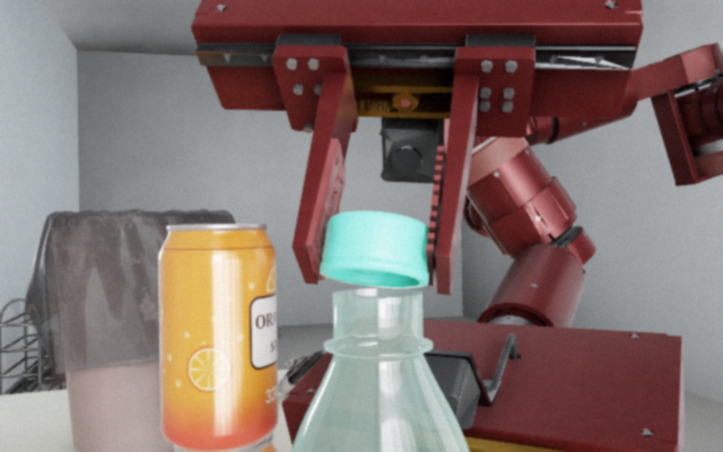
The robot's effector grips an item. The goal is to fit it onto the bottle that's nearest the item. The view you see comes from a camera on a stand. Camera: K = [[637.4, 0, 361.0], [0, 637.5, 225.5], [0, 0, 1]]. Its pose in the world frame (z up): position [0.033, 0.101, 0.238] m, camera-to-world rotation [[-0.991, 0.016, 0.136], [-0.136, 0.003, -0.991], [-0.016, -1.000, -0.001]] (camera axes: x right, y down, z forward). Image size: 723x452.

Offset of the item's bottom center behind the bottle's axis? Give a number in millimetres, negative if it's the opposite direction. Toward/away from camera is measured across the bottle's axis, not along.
-2
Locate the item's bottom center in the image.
x=373, y=278
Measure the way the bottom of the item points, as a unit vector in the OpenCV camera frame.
[-0.10, 0.96, -0.24]
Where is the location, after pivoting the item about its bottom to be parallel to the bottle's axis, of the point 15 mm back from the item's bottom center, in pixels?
x=373, y=229
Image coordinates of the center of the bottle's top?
x=378, y=341
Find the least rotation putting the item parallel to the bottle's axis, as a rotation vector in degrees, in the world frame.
[-15, 5, 0]
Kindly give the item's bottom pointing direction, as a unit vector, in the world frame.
[0.09, 0.26, -0.96]
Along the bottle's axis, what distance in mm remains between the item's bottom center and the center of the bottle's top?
20 mm
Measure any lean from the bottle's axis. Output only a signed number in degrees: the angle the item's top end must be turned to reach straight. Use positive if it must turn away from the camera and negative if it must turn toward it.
-14.3
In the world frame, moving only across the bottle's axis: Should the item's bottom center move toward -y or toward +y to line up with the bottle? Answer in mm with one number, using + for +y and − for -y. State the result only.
-2
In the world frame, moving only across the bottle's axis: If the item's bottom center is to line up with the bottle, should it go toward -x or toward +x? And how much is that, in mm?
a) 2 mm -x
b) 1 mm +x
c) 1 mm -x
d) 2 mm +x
c
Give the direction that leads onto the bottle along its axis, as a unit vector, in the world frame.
[0.00, 0.00, -1.00]
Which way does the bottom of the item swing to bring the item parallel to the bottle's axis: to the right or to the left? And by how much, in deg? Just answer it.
Right, 6.6°
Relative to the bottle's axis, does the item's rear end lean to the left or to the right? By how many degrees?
Right, 6.6°
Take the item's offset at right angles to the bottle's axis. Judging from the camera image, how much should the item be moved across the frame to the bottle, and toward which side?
1 mm toward the right
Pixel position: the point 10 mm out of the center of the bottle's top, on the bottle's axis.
x=377, y=309
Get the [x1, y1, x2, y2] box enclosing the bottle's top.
[323, 332, 432, 352]
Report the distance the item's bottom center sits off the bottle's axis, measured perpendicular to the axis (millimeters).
2 mm
